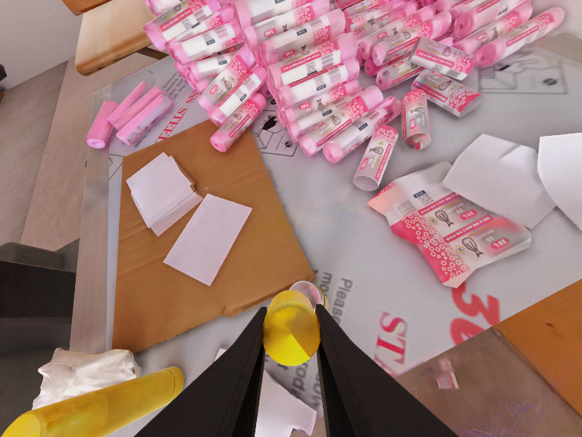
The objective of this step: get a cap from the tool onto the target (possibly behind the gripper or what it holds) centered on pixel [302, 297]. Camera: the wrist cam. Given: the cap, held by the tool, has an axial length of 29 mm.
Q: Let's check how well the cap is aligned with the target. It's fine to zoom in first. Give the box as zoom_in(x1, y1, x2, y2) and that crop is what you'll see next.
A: zoom_in(210, 250, 330, 370)
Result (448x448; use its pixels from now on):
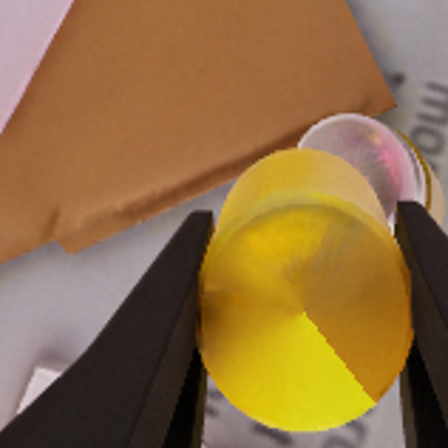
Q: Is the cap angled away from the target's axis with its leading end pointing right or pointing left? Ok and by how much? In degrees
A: 12° left
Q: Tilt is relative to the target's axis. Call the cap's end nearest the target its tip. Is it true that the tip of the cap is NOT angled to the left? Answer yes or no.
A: no
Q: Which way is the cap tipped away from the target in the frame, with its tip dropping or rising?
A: rising
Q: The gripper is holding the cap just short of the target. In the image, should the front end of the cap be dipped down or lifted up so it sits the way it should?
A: down
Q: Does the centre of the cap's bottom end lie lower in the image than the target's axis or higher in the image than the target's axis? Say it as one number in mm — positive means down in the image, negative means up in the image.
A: 8.9
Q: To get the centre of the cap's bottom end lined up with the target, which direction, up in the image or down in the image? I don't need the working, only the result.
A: up
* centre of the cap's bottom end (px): [302, 236]
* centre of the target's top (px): [345, 175]
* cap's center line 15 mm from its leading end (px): [303, 270]
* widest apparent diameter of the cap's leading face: 179 px
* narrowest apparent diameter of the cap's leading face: 168 px
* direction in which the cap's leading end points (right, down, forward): [-0.01, 0.16, 0.99]
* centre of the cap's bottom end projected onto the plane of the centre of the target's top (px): [308, 236]
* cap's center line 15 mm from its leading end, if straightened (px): [279, 235]
